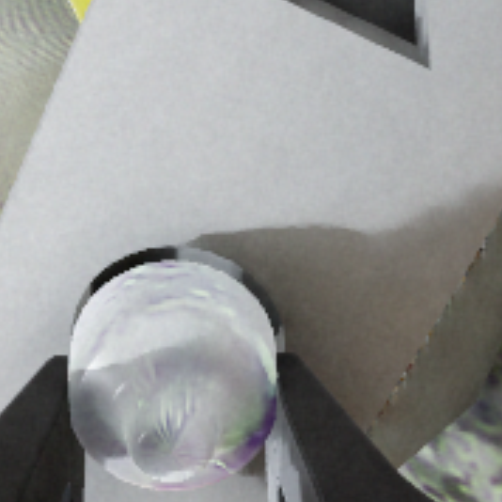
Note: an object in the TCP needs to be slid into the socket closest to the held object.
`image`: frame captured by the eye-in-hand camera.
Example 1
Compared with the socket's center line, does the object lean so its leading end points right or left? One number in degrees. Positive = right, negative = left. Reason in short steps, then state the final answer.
Leading end at (173, 348)
20 mm back along its center line: (171, 447)
If it were straight, that would be at (150, 446)
The difference has a component of 20.4 px right
At about 10.42 px/mm, that's 20.4 / 10.42 = 2.0 mm
Its rear end leans asin(2.0 / 20) = 6° that way, so its leading end points left
=> -6

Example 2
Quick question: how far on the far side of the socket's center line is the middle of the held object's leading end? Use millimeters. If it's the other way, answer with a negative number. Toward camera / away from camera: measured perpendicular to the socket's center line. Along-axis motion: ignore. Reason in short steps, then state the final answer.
Leading end at (173, 348), socket at (177, 344)
Gap along the axis ≈ 6.0 mm
Pushed straight in, it lands at (179, 324)
Its miss has a component of 20.0 px closer to the camera
Scale that way ≈ 7.35 px/mm
Offset = 20.0 / 7.35 = 2.7 mm
=> -2.7

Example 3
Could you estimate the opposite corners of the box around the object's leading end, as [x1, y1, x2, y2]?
[73, 257, 273, 431]

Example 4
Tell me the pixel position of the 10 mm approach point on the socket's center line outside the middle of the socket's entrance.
(167, 386)

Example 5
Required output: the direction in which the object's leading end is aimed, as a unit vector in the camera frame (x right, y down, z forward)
[0.03, -0.26, 0.96]
